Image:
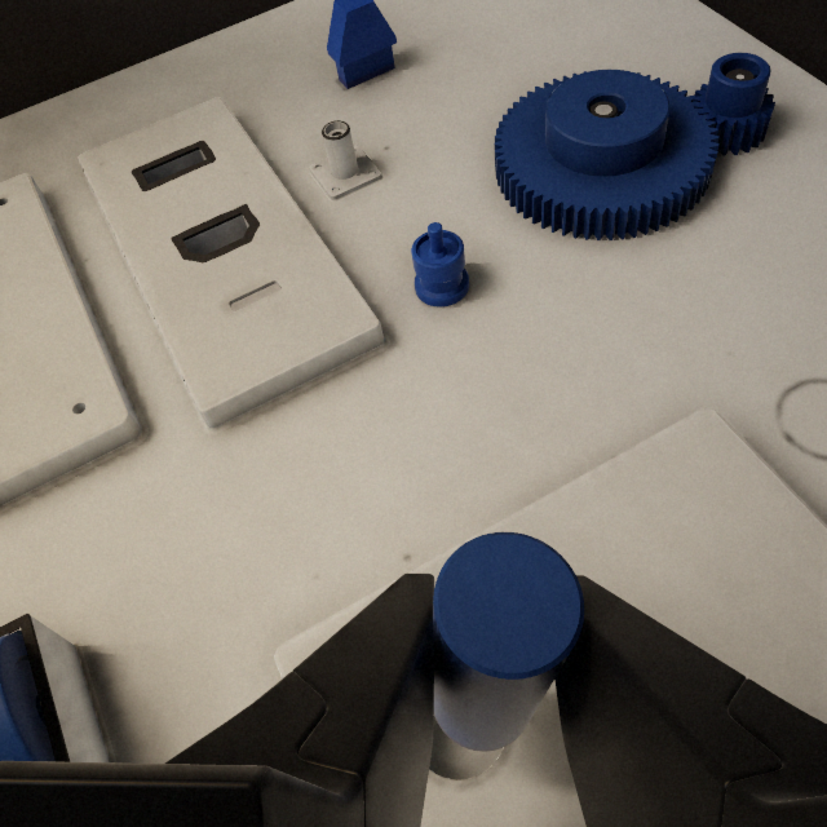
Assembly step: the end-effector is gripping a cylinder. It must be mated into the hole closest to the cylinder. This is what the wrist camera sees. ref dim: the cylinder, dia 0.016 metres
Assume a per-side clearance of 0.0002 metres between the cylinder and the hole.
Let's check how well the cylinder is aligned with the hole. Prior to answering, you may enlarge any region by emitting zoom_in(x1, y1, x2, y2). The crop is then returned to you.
zoom_in(340, 450, 670, 780)
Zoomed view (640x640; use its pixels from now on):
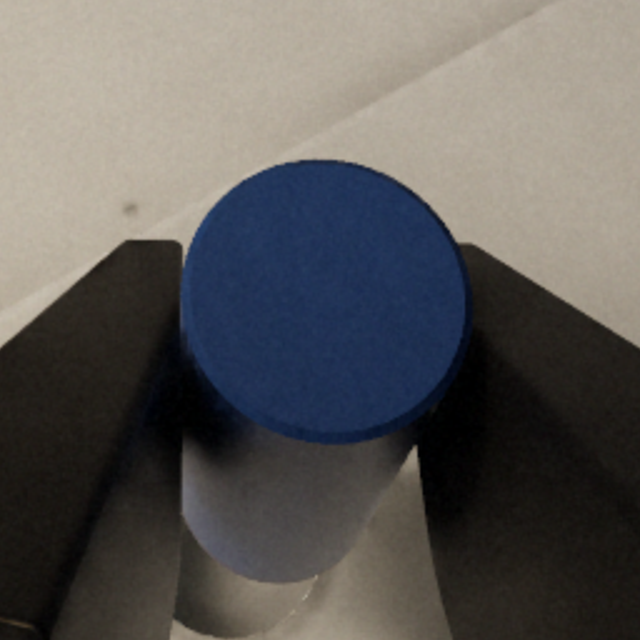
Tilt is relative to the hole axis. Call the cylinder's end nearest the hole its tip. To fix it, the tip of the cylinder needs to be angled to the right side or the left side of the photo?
It needs to be angled to the right side.
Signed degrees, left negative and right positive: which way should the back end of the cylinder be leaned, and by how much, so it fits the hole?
-6°
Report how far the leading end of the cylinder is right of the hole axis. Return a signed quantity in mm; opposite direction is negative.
5.0
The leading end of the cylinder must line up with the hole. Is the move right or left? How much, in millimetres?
left, 5.0 mm
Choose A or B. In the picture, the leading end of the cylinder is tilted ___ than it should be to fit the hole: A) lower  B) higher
B
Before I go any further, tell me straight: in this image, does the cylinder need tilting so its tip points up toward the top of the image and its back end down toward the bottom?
No
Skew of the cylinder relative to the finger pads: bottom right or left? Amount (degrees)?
0°
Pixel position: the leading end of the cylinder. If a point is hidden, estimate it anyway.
(274, 479)
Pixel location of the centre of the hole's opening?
(229, 539)
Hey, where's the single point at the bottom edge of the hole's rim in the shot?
(232, 638)
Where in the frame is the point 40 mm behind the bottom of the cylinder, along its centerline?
(314, 339)
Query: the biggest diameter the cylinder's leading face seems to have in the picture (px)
206 px
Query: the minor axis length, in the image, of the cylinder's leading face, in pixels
194 px
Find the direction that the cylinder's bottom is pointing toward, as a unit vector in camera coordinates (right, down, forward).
[0.01, 0.51, 0.86]
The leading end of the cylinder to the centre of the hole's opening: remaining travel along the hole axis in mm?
Unclear when looking along the axis: roughly 12 to 29 mm. A side view would settle it.
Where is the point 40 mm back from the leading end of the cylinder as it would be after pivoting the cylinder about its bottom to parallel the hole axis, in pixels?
(245, 308)
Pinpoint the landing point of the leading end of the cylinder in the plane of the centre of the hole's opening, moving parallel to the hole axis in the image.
(283, 534)
